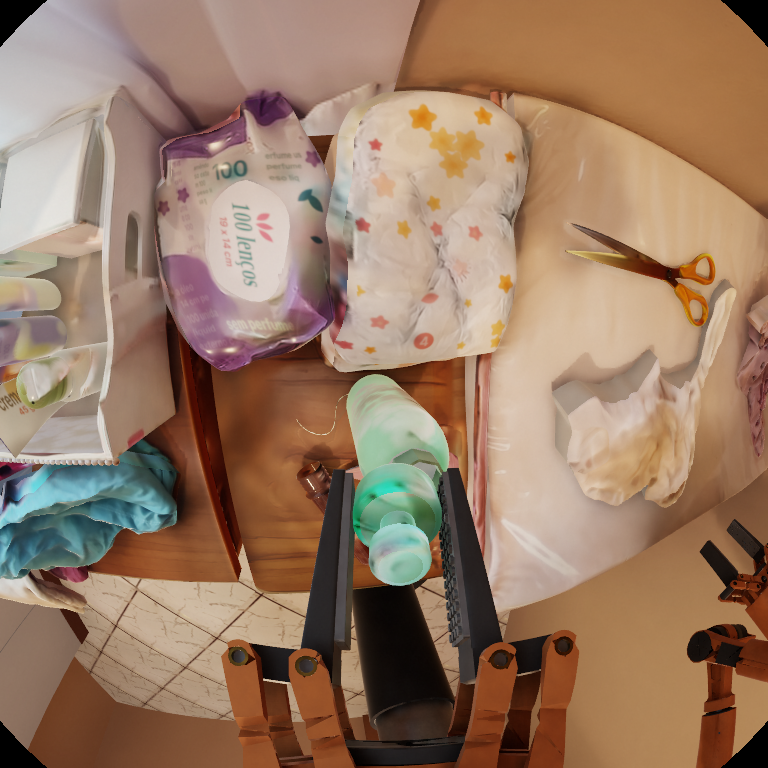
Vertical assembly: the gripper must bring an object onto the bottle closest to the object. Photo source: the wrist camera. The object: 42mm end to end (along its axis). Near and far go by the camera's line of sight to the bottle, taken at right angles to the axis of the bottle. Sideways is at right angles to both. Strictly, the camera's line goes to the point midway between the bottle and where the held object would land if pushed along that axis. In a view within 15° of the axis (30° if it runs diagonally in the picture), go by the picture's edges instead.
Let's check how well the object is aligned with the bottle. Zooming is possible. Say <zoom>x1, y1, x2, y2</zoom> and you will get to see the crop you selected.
<zoom>270, 380, 470, 580</zoom>
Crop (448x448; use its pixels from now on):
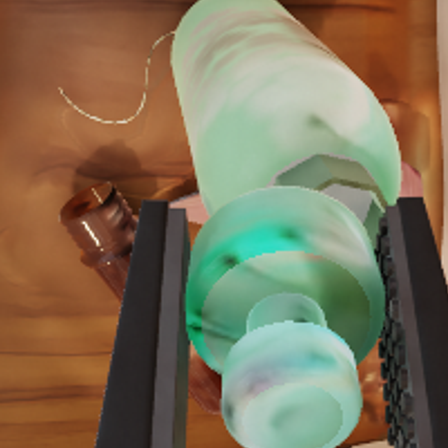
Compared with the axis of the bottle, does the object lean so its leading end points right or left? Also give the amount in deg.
9 degrees right
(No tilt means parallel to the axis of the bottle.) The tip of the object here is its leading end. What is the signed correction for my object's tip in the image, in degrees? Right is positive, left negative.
-9°
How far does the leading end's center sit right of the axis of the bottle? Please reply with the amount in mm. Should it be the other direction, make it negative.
-13
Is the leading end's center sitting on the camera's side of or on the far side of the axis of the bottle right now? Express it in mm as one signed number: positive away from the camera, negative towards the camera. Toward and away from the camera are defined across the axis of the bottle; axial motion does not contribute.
-15
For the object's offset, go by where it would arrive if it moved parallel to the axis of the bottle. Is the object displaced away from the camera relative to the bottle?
No
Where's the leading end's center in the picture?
(281, 267)
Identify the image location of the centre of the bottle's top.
(336, 234)
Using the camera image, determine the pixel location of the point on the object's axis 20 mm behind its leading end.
(286, 329)
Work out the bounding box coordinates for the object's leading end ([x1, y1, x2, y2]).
[189, 184, 373, 340]
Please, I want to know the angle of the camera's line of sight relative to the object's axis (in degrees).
31
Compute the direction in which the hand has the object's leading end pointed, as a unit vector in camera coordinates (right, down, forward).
[-0.01, -0.21, 0.98]
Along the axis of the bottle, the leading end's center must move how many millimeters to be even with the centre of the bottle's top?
26 mm
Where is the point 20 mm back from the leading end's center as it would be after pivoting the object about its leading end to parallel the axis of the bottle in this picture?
(305, 327)
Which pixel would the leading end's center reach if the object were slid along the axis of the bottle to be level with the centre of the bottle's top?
(258, 206)
